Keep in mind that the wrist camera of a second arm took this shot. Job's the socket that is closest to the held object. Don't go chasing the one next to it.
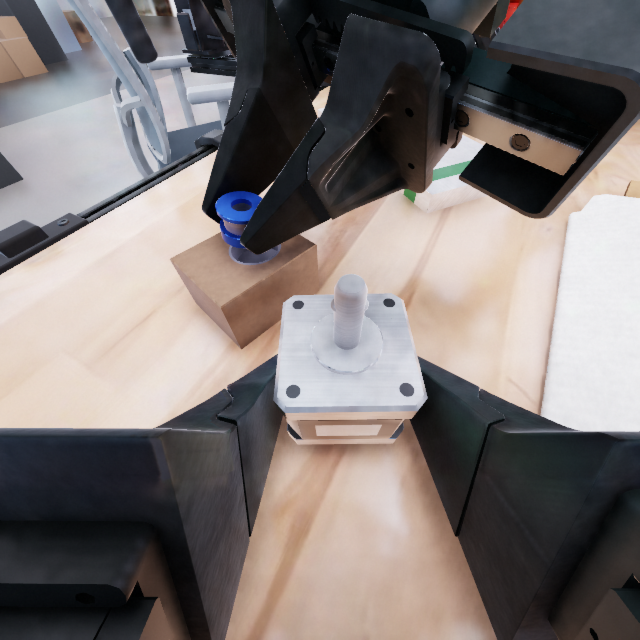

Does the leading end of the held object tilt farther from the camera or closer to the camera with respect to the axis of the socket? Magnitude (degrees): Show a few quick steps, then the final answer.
Leading end at (245, 233)
10 mm back along its center line: (242, 213)
If it were straight, that would be at (239, 212)
The difference has a component of 1.2 px closer to the camera
At about 1.31 px/mm, that's 1.2 / 1.31 = 0.9 mm
Its upper end leans asin(0.9 / 10) = 5° that way, so its leading end points farther from the camera
=> 5 degrees farther
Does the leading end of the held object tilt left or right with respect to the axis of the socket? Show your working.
Leading end at (245, 233)
10 mm back along its center line: (242, 213)
If it were straight, that would be at (239, 212)
The difference has a component of 3.1 px right
At about 2.46 px/mm, that's 3.1 / 2.46 = 1.3 mm
Its upper end leans asin(1.3 / 10) = 7° that way, so its leading end points left
=> Left
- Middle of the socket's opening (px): (255, 247)
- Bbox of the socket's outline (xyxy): [231, 233, 278, 263]
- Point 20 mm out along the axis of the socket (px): (244, 207)
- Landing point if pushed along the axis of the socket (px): (249, 248)
